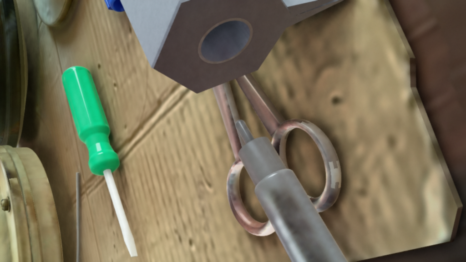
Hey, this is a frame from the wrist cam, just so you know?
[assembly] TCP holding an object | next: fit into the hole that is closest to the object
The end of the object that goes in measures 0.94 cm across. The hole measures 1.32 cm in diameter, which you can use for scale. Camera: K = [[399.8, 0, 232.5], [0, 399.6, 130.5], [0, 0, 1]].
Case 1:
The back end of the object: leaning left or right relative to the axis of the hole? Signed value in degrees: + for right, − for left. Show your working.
Leading end at (238, 120)
30 mm back along its center line: (305, 237)
If it were straight, that would be at (303, 238)
The difference has a component of 2.0 px right
At about 5.05 px/mm, that's 2.0 / 5.05 = 0.4 mm
Its back end leans asin(0.4 / 30) = 1° that way, so its leading end points left
Answer: 1
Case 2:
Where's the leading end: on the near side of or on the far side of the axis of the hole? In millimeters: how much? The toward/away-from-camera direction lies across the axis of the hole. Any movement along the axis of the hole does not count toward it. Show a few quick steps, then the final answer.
Leading end at (238, 120), hole at (225, 42)
Gap along the axis ≈ 18.9 mm
Pushed straight in, it lands at (206, 62)
Its miss has a component of 8.0 px to the far side
Scale that way ≈ 2.5 px/mm
Offset = 8.0 / 2.5 = 3.2 mm
Answer: Far side, 3.2 mm
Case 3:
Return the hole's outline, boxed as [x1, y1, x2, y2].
[201, 20, 250, 61]
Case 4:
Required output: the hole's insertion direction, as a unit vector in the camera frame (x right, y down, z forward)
[-0.42, -0.79, 0.45]
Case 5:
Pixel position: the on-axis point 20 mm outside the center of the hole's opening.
(263, 103)
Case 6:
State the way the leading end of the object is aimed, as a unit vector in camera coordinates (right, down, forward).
[-0.43, -0.78, 0.45]
